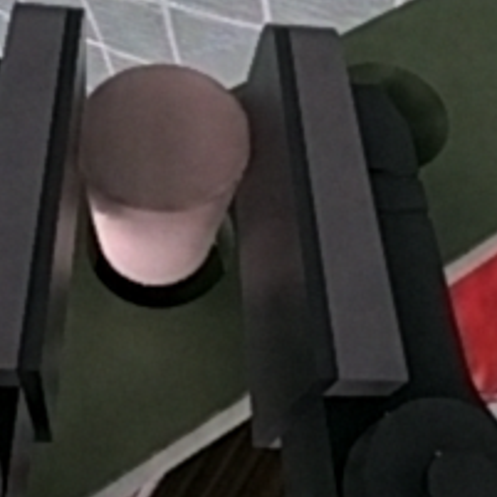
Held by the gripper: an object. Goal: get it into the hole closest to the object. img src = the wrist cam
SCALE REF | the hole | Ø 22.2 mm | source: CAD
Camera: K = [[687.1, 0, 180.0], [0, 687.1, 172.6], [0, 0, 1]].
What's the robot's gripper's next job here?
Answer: Move the object 1.8 mm further from the camera. Then slide it straight in.
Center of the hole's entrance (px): (159, 236)
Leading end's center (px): (156, 233)
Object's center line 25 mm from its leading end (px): (162, 139)
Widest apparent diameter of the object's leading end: 112 px
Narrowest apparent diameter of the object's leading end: 102 px
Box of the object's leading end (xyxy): [99, 184, 211, 286]
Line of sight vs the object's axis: 24°
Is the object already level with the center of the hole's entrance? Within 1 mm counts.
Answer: No
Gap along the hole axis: 5.3 mm
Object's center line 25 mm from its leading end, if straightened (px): (155, 140)
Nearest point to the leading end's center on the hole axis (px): (159, 221)
